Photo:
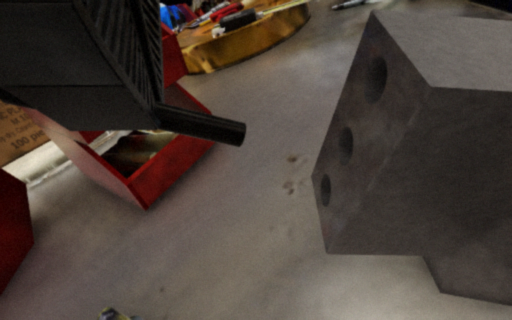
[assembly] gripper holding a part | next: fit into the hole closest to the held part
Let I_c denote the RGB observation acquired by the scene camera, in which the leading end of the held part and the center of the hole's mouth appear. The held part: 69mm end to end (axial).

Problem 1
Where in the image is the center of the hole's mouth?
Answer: (345, 146)

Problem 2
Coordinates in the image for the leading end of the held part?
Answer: (243, 135)

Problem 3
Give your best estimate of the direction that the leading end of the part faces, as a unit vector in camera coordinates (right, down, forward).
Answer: [0.95, 0.20, 0.23]

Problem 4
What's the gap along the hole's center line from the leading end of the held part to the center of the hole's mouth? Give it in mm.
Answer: 34.2 mm

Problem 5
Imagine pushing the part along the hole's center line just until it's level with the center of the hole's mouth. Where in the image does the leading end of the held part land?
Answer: (341, 140)

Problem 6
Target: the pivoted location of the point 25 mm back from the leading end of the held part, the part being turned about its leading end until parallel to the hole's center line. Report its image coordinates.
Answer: (167, 131)

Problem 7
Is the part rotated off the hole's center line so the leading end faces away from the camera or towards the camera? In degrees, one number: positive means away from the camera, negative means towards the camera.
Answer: +9

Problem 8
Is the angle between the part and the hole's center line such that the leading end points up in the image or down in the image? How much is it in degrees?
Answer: down, 10 deg

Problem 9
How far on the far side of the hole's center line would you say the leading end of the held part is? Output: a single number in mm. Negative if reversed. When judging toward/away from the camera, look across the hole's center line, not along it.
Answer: +3.7

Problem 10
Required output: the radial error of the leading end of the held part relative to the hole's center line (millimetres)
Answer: 4.2 mm
